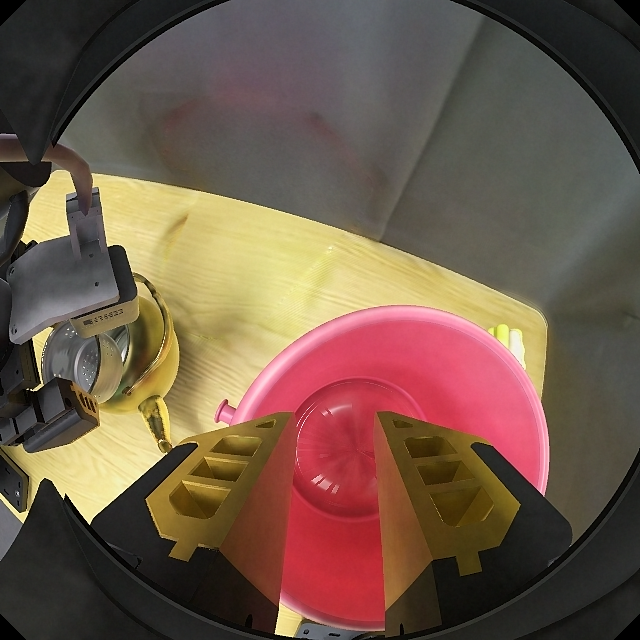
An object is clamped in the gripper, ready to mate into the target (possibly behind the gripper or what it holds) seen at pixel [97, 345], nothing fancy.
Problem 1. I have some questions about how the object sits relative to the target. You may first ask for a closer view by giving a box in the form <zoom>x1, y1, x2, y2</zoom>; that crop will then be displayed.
<zoom>0, 240, 230, 470</zoom>
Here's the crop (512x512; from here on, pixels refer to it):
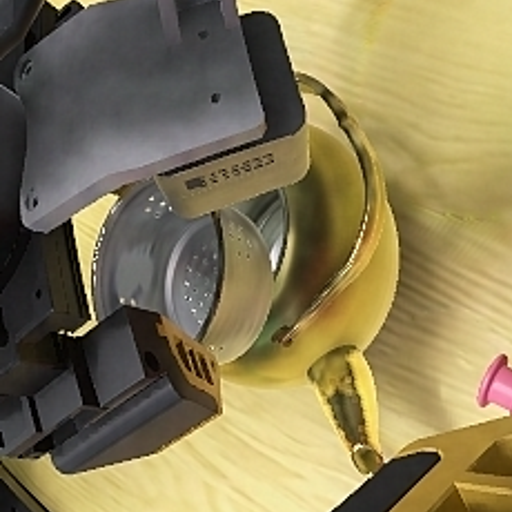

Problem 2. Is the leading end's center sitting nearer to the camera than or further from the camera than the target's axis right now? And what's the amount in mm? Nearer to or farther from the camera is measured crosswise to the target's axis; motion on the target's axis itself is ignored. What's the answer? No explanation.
13.0 mm nearer

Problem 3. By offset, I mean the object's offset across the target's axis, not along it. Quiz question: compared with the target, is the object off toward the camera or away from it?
Toward it

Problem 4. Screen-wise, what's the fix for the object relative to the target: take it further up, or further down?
Take it further up on the screen.

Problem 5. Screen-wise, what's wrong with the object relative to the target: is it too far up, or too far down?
It's too far down on the screen.
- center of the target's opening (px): (217, 234)
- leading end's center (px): (217, 286)
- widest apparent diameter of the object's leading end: 145 px
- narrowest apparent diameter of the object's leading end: 104 px
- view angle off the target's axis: 40.1°
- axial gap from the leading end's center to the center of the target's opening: 7.5 mm
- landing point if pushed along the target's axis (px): (227, 289)
